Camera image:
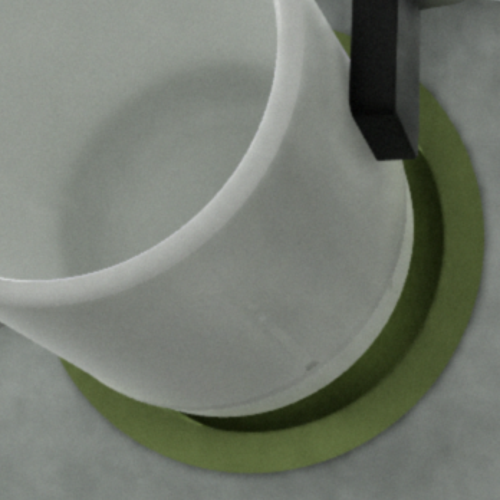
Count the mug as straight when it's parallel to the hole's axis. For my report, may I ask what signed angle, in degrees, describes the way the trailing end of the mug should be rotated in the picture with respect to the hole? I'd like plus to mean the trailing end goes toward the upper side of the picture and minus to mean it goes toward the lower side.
-7°
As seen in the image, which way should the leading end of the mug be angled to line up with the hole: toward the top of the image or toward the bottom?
top
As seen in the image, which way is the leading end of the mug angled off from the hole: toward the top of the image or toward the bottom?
bottom
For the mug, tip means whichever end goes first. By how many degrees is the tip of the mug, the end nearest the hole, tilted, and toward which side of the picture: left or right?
4° to the right
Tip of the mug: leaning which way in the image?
Right
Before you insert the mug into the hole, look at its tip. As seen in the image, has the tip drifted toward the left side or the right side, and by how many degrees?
The right side, 4 degrees
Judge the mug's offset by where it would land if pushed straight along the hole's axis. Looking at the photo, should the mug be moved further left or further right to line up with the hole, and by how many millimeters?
Further right, 1.7 mm
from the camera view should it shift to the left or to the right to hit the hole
to the right
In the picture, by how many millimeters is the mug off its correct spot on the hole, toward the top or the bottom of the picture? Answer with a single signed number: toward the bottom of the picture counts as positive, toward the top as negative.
+0.9 mm
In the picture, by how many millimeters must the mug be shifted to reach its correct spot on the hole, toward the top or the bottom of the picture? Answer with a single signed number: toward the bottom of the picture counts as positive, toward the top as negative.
-0.9 mm
